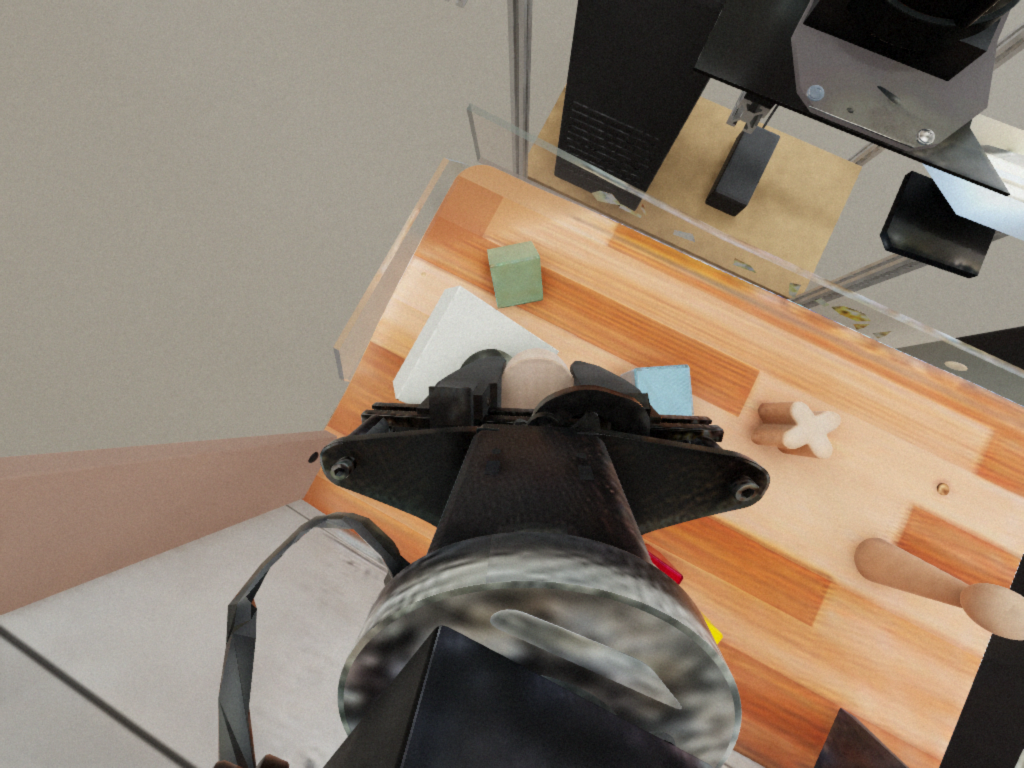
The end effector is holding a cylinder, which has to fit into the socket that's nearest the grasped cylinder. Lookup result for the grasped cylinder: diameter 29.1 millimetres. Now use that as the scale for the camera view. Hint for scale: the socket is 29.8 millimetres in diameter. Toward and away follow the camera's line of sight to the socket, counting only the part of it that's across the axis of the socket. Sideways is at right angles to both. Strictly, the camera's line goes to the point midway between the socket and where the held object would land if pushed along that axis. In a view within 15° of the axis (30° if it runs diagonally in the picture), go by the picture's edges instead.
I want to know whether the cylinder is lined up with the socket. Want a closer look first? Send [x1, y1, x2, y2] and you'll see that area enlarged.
[410, 280, 630, 500]
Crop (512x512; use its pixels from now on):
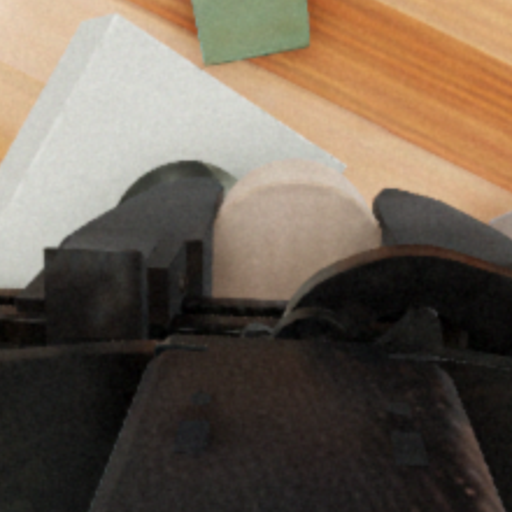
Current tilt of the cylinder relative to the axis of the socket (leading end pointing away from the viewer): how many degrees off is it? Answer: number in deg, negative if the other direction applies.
22
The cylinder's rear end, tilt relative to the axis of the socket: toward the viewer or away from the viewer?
Toward
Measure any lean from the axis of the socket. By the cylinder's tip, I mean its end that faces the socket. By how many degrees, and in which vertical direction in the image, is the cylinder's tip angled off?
12° up
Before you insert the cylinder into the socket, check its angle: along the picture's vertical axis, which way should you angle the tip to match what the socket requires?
Down
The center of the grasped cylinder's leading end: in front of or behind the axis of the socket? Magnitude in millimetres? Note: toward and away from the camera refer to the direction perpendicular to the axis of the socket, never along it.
14.6 mm behind
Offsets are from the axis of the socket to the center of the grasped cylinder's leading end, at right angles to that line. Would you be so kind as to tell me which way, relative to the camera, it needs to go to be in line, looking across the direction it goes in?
Toward the camera
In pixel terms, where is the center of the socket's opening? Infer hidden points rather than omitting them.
[186, 239]
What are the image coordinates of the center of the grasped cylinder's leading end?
[293, 236]
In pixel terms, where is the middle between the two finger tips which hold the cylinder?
[293, 244]
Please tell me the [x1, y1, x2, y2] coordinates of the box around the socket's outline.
[107, 160, 259, 315]
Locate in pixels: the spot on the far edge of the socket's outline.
[248, 274]
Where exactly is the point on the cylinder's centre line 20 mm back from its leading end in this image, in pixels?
[294, 262]
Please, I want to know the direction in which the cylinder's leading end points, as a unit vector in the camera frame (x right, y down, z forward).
[0.06, -0.21, 0.98]
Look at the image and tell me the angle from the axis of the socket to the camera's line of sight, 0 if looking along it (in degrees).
21
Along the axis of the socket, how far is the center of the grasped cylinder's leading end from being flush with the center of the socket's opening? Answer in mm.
9.1 mm
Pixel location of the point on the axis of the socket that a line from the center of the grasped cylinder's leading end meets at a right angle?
[201, 250]
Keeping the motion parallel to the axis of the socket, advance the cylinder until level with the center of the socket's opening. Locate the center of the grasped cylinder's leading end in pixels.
[273, 227]
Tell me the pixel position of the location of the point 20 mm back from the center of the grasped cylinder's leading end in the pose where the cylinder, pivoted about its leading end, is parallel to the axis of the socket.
[345, 262]
